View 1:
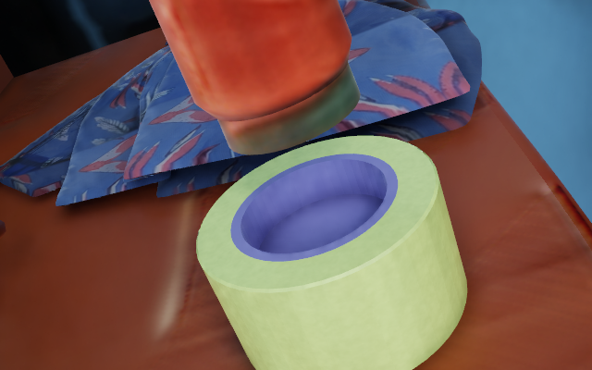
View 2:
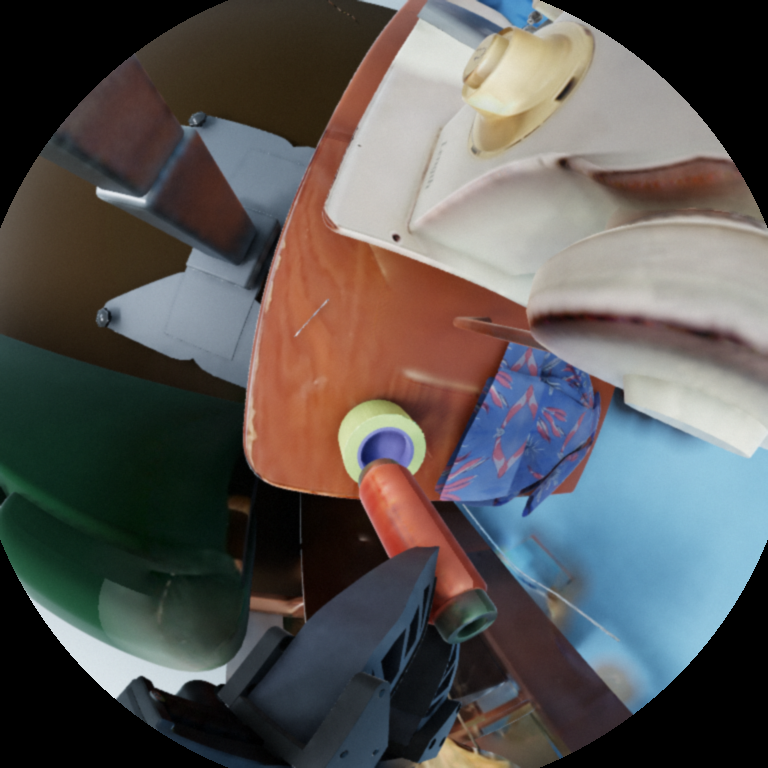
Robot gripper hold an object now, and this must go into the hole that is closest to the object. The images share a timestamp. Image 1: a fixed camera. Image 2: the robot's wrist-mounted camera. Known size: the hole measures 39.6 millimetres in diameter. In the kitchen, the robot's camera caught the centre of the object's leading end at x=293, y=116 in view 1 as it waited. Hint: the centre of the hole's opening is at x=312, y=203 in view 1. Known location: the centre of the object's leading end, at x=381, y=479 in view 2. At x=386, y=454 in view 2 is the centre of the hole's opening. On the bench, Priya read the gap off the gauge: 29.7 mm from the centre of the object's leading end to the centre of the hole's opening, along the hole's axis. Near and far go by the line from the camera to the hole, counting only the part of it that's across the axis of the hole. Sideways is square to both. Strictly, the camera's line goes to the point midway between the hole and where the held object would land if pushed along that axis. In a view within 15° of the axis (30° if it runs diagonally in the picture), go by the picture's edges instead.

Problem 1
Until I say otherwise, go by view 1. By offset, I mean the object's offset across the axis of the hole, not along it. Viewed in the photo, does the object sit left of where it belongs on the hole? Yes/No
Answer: No

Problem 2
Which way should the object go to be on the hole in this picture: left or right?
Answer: left

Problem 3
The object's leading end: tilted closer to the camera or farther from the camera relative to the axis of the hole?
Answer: closer

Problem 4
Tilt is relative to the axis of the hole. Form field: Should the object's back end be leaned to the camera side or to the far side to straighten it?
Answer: The back end should be leaned 3° to the camera side.

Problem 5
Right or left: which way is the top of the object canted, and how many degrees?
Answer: Left, 2 degrees

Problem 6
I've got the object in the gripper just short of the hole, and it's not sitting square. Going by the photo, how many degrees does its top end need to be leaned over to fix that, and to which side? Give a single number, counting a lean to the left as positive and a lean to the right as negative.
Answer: -2°

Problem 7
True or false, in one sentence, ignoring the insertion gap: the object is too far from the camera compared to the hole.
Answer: False, it is not too far from the camera.
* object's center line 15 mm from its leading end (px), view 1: x=267, y=55
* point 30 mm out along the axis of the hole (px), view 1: x=273, y=102
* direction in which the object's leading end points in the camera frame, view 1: [0.36, 0.82, 0.45]
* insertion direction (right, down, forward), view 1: [0.32, 0.81, 0.50]
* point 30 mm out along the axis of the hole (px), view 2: x=397, y=474
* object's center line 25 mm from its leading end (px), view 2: x=394, y=500
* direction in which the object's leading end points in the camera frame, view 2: [-0.31, -0.21, 0.93]
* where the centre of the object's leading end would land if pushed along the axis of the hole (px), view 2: x=371, y=458
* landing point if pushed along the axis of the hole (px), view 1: x=332, y=220
